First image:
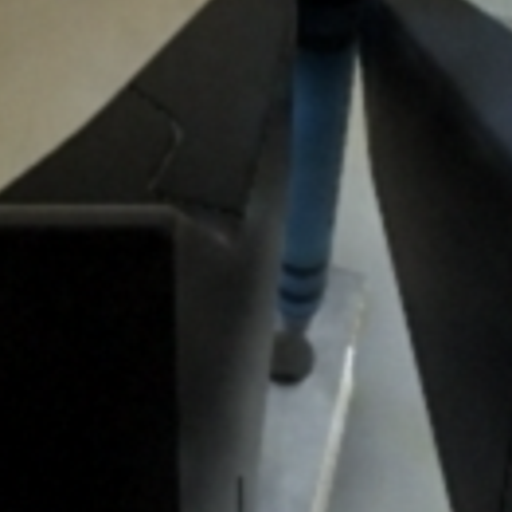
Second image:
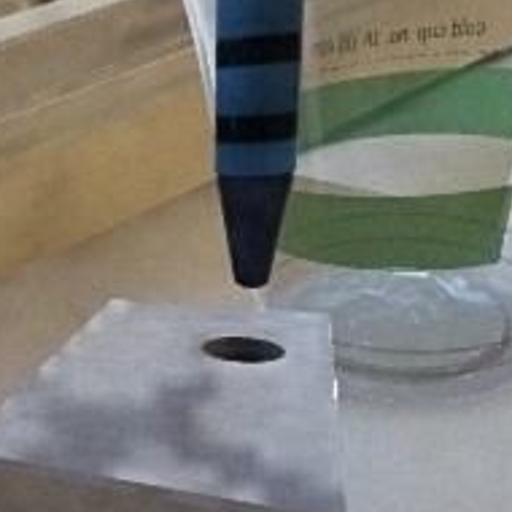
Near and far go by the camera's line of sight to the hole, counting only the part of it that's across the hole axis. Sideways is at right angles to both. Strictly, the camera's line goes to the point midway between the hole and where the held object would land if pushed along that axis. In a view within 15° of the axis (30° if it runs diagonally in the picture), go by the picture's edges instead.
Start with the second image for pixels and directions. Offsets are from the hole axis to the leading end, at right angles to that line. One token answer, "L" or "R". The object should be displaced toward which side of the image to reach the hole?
L
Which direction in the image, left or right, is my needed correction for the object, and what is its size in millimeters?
Left, 0.7 mm
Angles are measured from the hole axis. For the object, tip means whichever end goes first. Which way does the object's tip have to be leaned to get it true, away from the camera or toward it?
Toward
